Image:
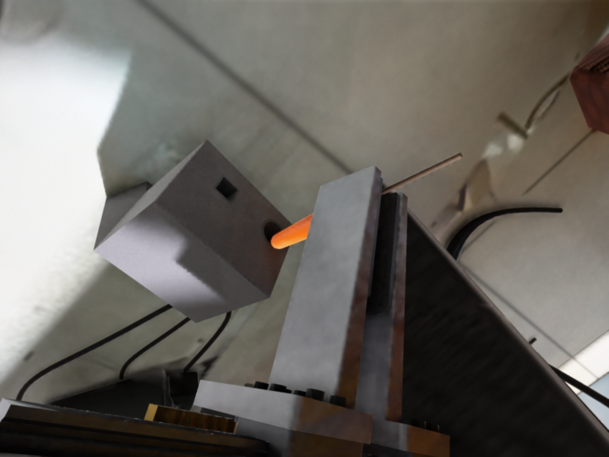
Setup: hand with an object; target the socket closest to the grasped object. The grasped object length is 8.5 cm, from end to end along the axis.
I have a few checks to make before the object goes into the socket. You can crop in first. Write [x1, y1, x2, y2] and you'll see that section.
[230, 190, 330, 290]
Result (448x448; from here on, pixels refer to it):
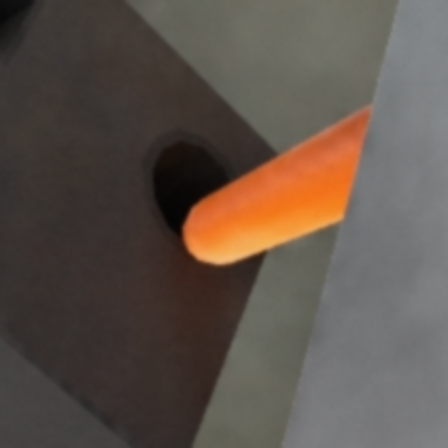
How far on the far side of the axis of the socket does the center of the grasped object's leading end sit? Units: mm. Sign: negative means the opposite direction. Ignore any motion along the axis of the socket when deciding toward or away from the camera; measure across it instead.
-4.2
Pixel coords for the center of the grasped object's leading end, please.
(201, 238)
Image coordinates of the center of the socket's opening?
(196, 196)
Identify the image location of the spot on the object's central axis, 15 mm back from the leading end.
(308, 187)
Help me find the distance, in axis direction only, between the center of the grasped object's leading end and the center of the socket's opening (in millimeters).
1.8 mm
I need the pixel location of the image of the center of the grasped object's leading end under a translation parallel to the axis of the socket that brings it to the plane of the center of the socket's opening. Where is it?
(189, 244)
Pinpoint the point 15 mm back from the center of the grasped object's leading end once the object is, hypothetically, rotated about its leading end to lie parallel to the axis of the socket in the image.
(308, 188)
